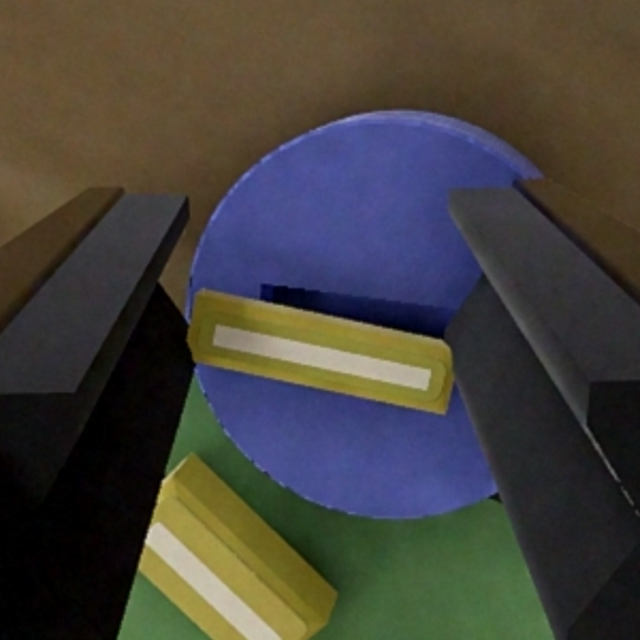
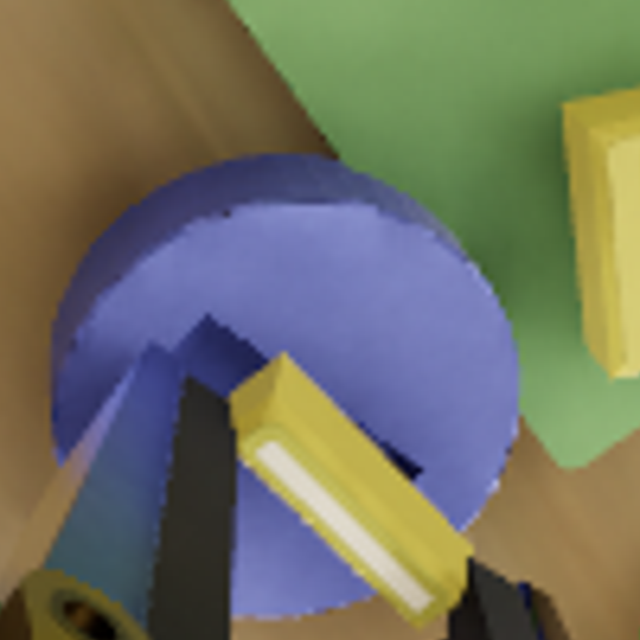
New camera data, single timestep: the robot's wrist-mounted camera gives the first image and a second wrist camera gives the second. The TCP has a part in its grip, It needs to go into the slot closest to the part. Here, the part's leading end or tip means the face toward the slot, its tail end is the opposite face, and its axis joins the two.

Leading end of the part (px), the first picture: (320, 345)
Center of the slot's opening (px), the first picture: (381, 333)
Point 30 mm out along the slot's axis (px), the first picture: (340, 407)
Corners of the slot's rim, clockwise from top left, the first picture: (261, 283), (514, 316), (504, 384), (256, 349)
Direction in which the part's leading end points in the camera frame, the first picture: [-0.02, -0.21, 0.98]
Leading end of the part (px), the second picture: (354, 472)
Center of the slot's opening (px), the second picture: (293, 423)
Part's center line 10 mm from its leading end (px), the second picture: (348, 519)
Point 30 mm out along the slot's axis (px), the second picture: (345, 568)
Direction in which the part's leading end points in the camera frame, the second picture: [0.06, -0.35, 0.93]
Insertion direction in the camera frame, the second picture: [-0.20, -0.35, 0.92]
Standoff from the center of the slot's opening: 5.6 mm
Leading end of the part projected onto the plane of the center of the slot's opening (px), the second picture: (344, 448)
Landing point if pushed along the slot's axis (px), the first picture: (329, 334)
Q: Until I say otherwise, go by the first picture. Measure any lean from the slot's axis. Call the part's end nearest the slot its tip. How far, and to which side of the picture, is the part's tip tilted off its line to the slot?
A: 12° to the left
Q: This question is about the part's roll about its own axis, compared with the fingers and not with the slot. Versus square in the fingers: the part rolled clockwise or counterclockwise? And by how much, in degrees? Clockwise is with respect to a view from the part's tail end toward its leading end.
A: Clockwise, 13 degrees
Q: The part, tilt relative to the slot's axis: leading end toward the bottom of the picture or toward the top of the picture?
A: Down
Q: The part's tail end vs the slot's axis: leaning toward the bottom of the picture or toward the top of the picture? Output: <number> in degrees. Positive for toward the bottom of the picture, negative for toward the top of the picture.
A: -9
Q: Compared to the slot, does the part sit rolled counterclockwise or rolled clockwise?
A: Clockwise
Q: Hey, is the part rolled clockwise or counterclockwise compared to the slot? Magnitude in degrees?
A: Clockwise, 6 degrees
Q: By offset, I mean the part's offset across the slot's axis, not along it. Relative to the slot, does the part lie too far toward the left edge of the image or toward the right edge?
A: It lies too far toward the left edge.
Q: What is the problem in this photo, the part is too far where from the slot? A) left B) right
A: A
